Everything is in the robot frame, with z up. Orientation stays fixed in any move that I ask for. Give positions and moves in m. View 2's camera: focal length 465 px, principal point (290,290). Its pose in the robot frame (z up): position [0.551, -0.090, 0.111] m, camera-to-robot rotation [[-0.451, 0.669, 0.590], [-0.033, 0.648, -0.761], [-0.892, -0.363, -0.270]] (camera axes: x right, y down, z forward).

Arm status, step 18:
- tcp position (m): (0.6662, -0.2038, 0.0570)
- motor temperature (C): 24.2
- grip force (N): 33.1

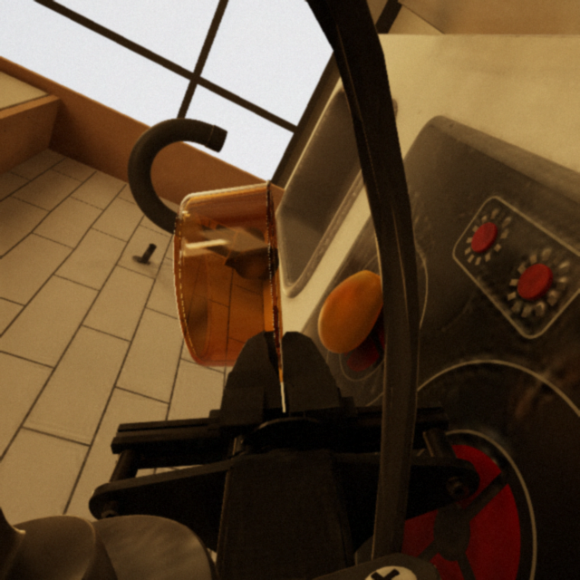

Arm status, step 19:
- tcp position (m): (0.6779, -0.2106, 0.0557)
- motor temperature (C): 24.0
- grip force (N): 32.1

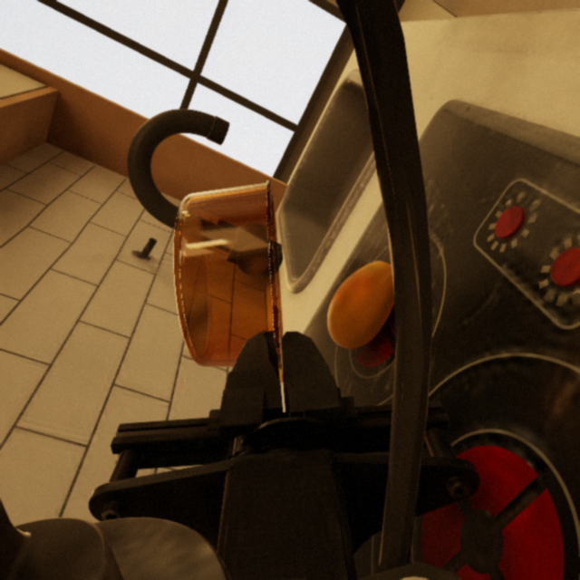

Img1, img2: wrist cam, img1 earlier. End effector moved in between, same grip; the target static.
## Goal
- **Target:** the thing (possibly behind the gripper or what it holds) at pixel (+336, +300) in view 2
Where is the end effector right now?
(0.6779, -0.2106, 0.0557)
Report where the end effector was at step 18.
(0.6662, -0.2038, 0.0570)
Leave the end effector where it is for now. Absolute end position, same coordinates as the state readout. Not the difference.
(0.6779, -0.2106, 0.0557)
